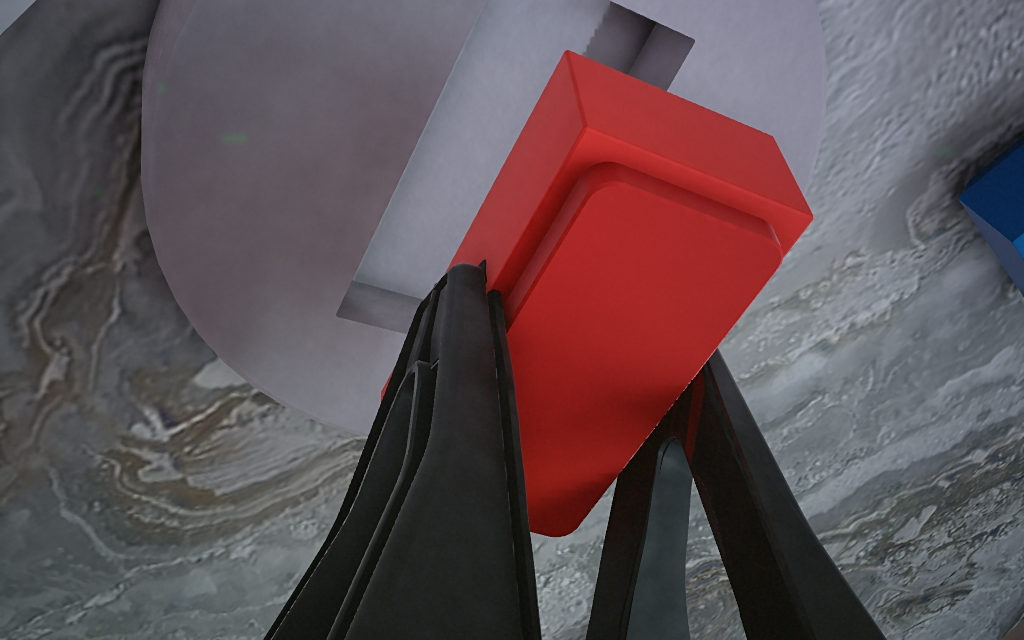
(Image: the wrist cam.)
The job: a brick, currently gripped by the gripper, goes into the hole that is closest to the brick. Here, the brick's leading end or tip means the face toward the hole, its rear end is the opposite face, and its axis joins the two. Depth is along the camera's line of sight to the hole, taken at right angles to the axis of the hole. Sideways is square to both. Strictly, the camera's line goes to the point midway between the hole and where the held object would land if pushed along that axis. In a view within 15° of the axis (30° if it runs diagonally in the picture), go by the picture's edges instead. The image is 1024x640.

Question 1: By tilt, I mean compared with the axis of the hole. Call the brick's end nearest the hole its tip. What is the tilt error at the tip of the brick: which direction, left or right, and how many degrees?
Right, 12°

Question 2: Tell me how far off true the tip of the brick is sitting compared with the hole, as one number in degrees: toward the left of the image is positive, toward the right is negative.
-12°

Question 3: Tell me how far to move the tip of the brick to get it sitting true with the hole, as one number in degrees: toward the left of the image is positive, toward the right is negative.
12°

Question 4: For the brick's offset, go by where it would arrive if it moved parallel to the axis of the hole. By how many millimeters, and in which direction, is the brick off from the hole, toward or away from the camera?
1.7 mm toward the camera

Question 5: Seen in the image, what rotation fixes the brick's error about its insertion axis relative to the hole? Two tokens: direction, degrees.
clockwise 3
